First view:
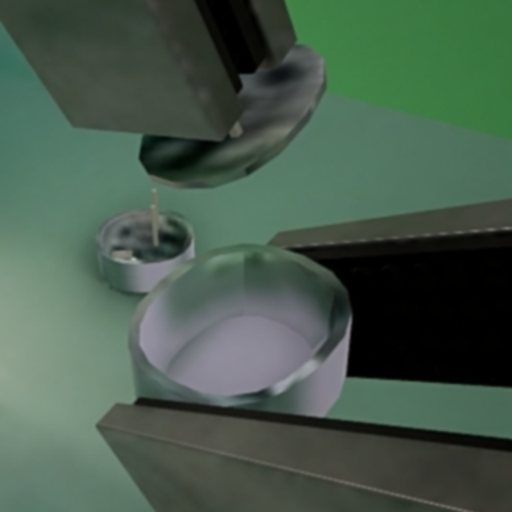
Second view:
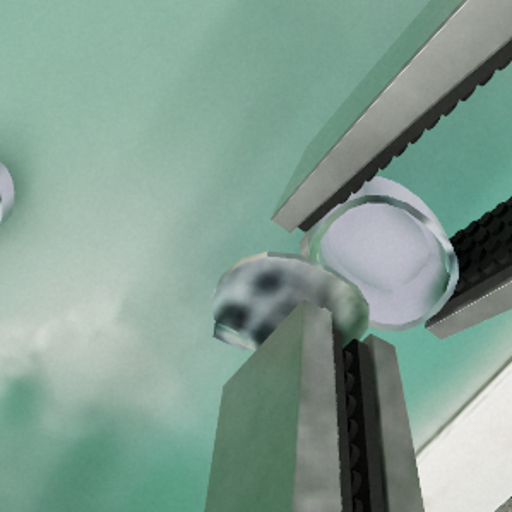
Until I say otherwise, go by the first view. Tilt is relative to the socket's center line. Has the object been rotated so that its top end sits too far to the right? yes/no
no

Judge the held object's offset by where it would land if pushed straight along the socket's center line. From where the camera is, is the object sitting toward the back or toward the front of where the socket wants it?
back
